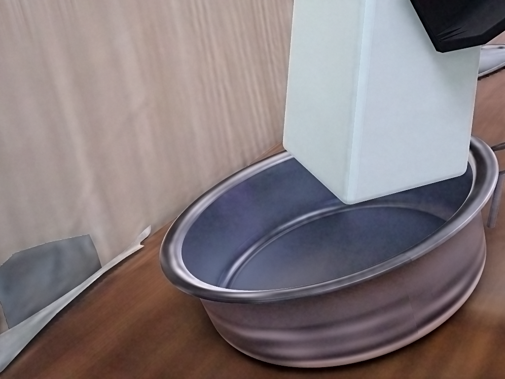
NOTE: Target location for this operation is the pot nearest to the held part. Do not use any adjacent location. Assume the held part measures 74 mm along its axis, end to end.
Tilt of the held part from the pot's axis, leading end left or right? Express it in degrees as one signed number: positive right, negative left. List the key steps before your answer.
Leading end at [367, 161]
30 mm back along its center line: [379, 42]
If it were straight, that would be at [335, 47]
The difference has a component of 41.8 px right
At about 4.54 px/mm, that's 41.8 / 4.54 = 9.2 mm
Its back end leans asin(9.2 / 30) = 18° that way, so its leading end points left
Answer: -18
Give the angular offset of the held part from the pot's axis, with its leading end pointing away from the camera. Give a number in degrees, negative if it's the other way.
8
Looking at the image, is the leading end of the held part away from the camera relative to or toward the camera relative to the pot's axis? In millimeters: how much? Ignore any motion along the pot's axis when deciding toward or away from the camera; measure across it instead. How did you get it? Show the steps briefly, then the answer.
Leading end at [367, 161], pot at [313, 191]
Gap along the axis ≈ 11.2 mm
Pushed straight in, it lands at [378, 199]
Its miss has a component of 25.9 px toward the camera
Scale that way ≈ 1.48 px/mm
Offset = 25.9 / 1.48 = 17.5 mm
Answer: toward, 17.5 mm
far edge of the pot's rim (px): [305, 144]
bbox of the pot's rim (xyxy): [171, 127, 481, 290]
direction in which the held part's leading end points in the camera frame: [0.04, 0.86, 0.51]
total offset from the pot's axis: 24.3 mm
